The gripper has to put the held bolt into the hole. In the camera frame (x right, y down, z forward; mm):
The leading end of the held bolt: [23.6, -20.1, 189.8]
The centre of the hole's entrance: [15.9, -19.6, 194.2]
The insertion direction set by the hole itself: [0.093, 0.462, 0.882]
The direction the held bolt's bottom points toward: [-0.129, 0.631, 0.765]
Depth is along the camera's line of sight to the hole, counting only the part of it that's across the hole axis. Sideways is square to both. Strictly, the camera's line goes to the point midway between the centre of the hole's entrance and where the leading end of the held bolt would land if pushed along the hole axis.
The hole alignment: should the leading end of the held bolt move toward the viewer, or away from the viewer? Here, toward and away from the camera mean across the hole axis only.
Away
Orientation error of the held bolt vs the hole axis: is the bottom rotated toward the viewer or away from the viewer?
Toward
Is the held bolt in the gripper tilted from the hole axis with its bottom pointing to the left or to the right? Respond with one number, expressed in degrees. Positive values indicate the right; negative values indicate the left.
-12
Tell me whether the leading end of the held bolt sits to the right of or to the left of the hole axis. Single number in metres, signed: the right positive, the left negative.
0.0081
